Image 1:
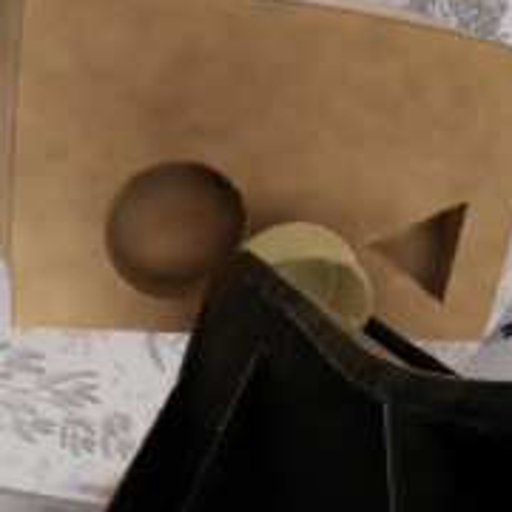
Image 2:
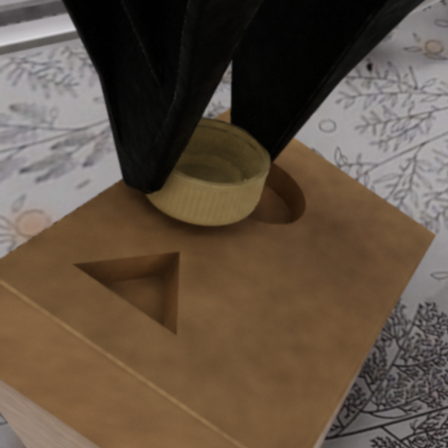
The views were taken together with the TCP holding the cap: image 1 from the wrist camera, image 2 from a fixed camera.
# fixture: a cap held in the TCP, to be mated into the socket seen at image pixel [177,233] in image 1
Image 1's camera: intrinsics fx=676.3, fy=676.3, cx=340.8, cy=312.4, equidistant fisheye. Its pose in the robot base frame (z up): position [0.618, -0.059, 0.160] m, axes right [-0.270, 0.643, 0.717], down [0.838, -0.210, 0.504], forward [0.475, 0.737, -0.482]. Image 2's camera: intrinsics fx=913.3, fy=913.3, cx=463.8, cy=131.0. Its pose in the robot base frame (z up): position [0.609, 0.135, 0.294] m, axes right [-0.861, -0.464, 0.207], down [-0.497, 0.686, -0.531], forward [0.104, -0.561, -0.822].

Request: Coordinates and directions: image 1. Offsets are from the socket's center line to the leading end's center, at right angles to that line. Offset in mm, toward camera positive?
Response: -16.8 mm
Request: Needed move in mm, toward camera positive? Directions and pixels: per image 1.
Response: 16.8 mm
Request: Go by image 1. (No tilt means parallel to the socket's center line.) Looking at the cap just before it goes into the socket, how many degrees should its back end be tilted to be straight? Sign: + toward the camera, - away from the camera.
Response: +12°
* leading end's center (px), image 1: [287, 277]
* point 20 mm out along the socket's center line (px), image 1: [182, 268]
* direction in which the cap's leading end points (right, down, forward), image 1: [-0.32, -0.60, 0.73]
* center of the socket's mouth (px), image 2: [255, 185]
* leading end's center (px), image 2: [200, 191]
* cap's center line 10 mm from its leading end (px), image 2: [208, 160]
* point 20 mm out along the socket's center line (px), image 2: [286, 132]
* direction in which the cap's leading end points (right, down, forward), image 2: [-0.34, 0.82, 0.46]
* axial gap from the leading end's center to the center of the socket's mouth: 4.9 mm
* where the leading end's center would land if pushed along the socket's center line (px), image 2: [192, 205]
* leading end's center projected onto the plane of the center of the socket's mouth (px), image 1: [283, 269]
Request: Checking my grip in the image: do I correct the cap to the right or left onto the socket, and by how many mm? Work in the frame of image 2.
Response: Right, 11.9 mm
